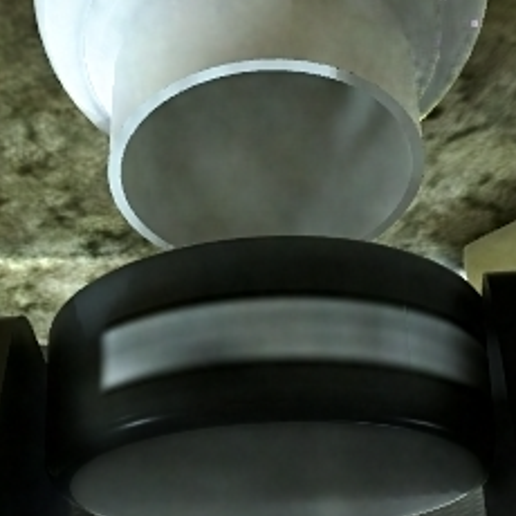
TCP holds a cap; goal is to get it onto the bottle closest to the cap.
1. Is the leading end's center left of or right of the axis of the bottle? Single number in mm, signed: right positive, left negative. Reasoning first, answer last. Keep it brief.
Leading end at [266, 341], bottle at [265, 180]
Gap along the axis ≈ 18.1 mm
Pushed straight on, it lands at [261, 190]
Its miss has a component of 4.7 px left
Scale that way ≈ 9.87 px/mm
Offset = 4.7 / 9.87 = 0.5 mm
=> -0.5
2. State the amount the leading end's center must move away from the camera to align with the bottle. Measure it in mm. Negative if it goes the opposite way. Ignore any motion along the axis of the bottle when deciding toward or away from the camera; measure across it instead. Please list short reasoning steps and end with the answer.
Leading end at [266, 341], bottle at [265, 180]
Gap along the axis ≈ 18.1 mm
Pushed straight on, it lands at [261, 190]
Its miss has a component of 10.1 px farther from the camera
Scale that way ≈ 6.48 px/mm
Offset = 10.1 / 6.48 = 1.6 mm
=> -1.6
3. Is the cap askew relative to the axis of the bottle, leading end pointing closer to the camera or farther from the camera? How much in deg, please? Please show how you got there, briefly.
If it were straight, the cap would be seen about 59° from end-on
It's seen about 66° from end-on
Its rear end leans 66 - 59 = 7° farther from the camera, so its leading end points closer to the camera
=> Closer, 7 degrees
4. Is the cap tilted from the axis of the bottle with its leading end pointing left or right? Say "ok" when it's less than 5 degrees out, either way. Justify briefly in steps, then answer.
Leading end at [266, 341]
10 mm back along its center line: [270, 443]
If it were straight, that would be at [269, 438]
The difference has a component of 1.4 px right
At about 11.2 px/mm, that's 1.4 / 11.2 = 0.1 mm
Its rear end leans asin(0.1 / 10) = 1° that way, so its leading end points left
=> ok
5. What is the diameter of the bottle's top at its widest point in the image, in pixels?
315 px
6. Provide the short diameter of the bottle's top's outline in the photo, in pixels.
212 px
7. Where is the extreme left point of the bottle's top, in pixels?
[108, 187]
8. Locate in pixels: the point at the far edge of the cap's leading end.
[268, 414]
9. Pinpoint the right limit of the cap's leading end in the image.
[484, 331]
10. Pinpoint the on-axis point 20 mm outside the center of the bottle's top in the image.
[271, 350]
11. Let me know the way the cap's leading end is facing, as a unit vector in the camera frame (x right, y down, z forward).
[-0.02, -0.93, 0.36]
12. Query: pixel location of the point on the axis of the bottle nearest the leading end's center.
[270, 332]
